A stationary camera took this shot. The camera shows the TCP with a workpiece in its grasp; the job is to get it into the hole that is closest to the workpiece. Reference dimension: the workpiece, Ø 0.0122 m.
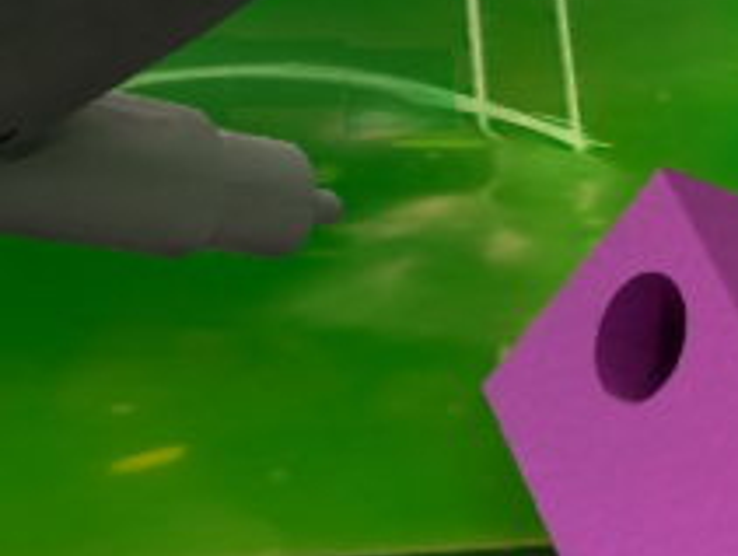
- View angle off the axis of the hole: 52.4 deg
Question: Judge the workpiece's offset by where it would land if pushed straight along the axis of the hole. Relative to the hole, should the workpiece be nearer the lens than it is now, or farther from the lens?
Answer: Nearer
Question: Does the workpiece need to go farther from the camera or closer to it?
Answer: Closer to the camera, by 2 mm.
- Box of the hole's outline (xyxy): [594, 271, 686, 404]
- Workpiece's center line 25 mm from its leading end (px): (60, 162)
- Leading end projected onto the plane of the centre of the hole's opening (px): (636, 307)
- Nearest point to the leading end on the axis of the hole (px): (342, 244)
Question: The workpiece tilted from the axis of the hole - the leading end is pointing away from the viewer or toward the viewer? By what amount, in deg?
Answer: Away, 7.4 deg
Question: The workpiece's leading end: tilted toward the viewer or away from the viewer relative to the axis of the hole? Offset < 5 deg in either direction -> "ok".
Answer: Away
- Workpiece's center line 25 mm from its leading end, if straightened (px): (47, 114)
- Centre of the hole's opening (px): (640, 337)
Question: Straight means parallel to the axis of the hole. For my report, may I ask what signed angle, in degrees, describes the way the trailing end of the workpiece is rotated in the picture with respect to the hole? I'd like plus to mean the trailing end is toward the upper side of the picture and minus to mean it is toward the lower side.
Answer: -7.3°
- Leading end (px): (340, 210)
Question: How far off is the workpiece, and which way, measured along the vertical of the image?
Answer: 3 mm toward the top
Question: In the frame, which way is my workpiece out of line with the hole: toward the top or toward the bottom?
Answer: top
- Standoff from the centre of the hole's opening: 32 mm
